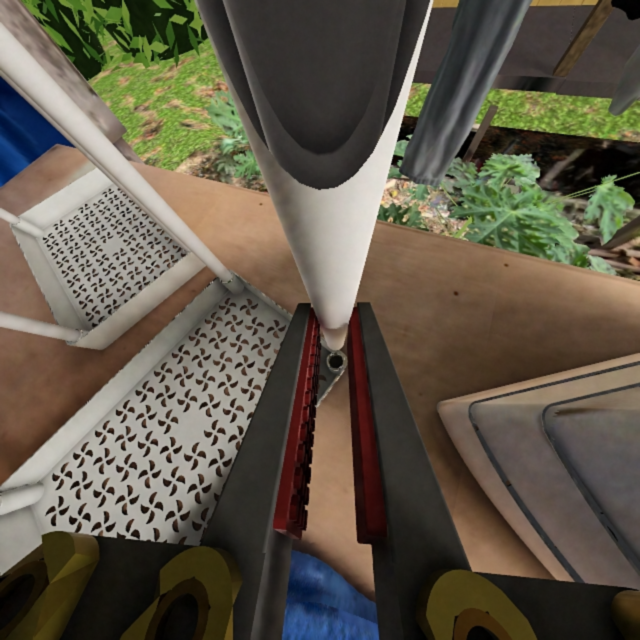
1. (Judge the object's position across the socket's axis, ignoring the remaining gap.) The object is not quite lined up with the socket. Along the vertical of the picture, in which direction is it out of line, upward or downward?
Upward
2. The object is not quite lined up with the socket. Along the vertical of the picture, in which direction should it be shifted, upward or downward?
Downward
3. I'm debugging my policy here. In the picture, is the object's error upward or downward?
Upward
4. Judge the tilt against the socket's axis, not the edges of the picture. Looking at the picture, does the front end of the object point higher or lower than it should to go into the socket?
higher
